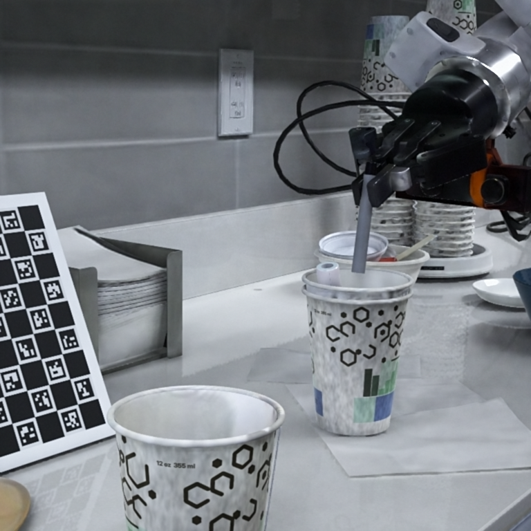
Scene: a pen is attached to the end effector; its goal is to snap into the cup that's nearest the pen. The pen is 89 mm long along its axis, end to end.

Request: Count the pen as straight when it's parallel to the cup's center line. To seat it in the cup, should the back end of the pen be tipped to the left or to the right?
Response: left
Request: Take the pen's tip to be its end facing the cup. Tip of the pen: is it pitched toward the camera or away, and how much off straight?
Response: Toward, 7°
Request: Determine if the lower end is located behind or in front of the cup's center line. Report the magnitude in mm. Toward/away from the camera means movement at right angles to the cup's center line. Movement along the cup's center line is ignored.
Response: Unclear from this view: somewhere between 9 mm in front and 9 mm behind. A closer look or another angle would help.
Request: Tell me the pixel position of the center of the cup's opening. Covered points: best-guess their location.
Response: [357, 277]
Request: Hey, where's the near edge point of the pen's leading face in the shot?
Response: [358, 273]
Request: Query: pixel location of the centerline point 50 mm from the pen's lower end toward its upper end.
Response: [365, 210]
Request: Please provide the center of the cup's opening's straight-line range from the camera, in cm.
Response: 82.4 cm
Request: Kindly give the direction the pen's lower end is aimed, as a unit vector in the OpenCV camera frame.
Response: [-0.12, 0.99, 0.06]
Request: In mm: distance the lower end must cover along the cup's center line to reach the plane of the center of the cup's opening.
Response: 4 mm
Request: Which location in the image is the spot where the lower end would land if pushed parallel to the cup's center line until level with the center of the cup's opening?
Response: [357, 277]
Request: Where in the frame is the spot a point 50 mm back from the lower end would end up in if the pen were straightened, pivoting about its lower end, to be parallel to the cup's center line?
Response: [360, 210]
